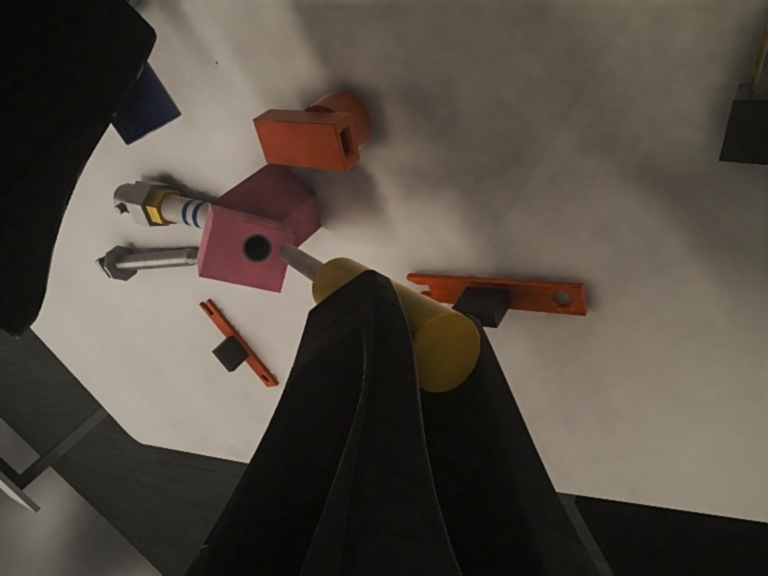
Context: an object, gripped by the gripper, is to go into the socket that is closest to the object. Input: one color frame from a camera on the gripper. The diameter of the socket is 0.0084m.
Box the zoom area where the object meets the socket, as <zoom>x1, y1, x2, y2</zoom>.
<zoom>230, 210, 340, 320</zoom>
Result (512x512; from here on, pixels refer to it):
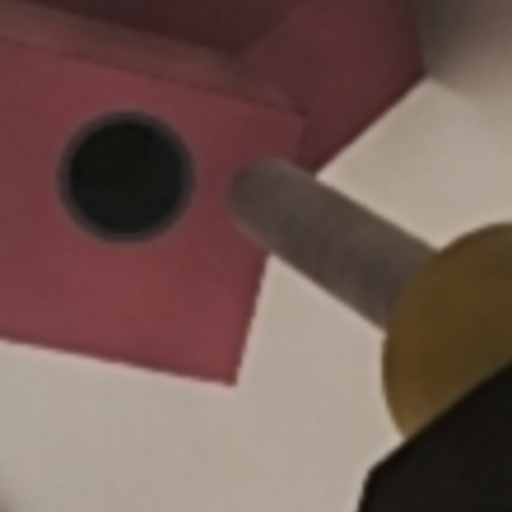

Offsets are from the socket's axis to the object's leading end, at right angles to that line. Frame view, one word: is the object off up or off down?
up

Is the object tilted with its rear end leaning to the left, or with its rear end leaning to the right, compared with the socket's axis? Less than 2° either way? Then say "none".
Right

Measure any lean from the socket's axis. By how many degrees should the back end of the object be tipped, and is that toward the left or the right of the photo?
7°, toward the left.

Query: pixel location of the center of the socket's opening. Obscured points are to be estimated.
(126, 177)

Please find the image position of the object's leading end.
(247, 186)

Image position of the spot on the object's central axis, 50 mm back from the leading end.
(503, 350)

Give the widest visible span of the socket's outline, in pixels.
116 px

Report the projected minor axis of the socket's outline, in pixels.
111 px

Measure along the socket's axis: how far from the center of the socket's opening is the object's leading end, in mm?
Hard to tell when looking along the axis: about 0 to 13 mm. A side view would help.

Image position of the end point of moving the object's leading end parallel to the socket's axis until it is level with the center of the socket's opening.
(226, 163)

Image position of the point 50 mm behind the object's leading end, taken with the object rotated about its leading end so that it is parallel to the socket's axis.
(400, 356)

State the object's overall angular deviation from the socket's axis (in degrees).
7°

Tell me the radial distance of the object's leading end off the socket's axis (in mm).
7.5 mm
